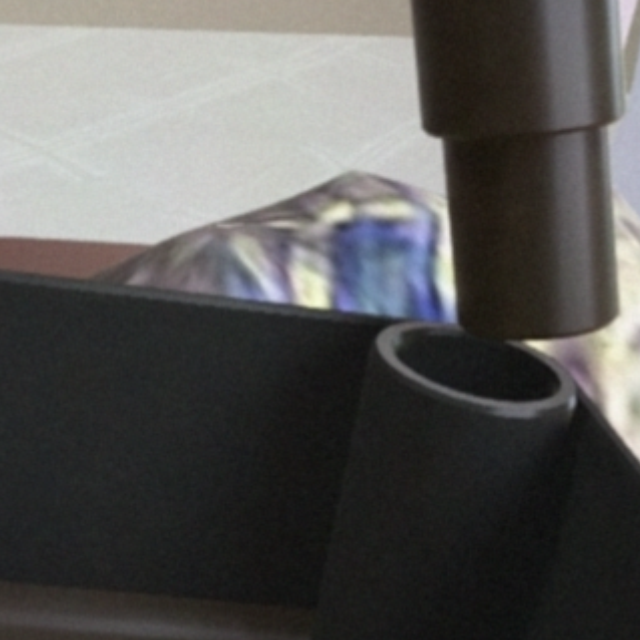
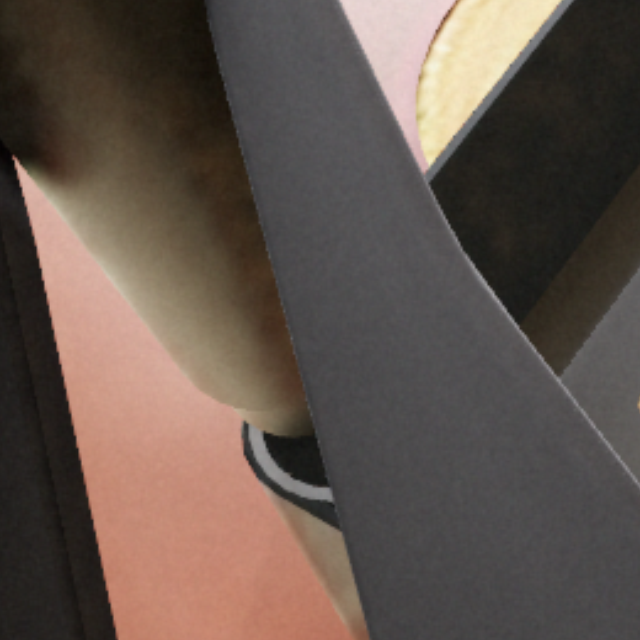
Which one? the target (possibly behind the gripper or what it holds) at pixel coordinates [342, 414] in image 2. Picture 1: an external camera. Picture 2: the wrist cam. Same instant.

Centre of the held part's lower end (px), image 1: (538, 322)
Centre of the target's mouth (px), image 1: (475, 364)
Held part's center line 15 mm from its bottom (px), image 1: (525, 148)
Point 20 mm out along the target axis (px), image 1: (533, 143)
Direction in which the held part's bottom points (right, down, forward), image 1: [0.12, 0.98, 0.18]
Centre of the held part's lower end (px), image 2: (295, 362)
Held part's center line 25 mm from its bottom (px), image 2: (249, 283)
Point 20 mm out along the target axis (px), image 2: (287, 288)
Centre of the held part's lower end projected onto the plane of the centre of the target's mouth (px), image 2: (307, 390)
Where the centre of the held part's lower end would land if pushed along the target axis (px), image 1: (525, 371)
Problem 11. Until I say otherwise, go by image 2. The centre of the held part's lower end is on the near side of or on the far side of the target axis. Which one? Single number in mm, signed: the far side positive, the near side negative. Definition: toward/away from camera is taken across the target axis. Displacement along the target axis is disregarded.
3.9
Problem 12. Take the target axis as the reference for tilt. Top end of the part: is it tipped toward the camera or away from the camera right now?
toward
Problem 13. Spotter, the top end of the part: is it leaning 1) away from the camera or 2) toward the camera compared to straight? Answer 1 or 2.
2
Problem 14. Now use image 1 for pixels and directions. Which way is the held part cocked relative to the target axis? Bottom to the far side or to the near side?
Near side
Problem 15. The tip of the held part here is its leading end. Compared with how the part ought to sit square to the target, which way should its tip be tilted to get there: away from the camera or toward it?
Away from the camera
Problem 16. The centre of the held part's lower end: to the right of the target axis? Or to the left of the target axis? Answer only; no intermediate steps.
Right
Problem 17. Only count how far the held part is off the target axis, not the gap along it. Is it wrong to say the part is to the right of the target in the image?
No
